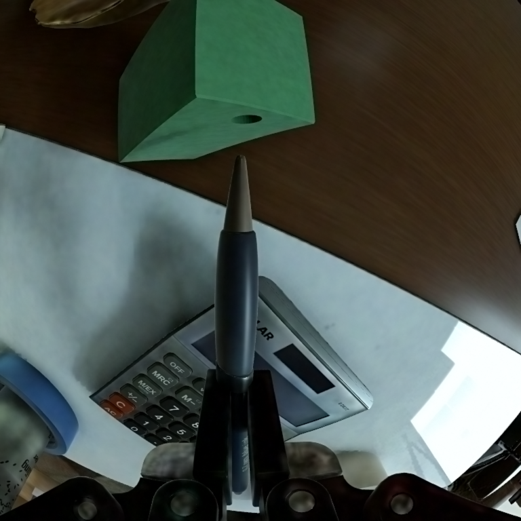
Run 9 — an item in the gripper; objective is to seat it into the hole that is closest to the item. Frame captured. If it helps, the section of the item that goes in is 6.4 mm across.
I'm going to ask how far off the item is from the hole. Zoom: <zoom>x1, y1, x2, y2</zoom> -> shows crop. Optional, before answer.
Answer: <zoom>110, 60, 330, 280</zoom>
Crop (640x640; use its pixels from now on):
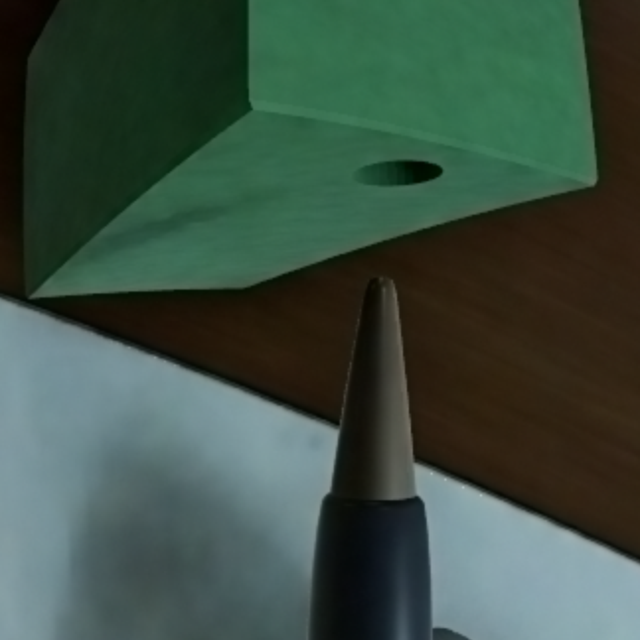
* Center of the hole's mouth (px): x=397, y=173
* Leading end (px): x=381, y=276
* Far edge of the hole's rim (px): x=397, y=185
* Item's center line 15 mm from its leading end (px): x=370, y=473
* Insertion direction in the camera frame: [-0.06, -0.96, -0.26]
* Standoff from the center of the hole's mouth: 8.8 mm
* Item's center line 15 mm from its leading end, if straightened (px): x=393, y=473
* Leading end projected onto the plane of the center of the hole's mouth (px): x=374, y=165
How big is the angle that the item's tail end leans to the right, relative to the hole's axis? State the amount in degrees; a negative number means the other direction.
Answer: -7
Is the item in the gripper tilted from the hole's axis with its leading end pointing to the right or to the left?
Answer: Right
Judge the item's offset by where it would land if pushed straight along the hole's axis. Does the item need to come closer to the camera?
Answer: No.
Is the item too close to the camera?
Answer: Yes.
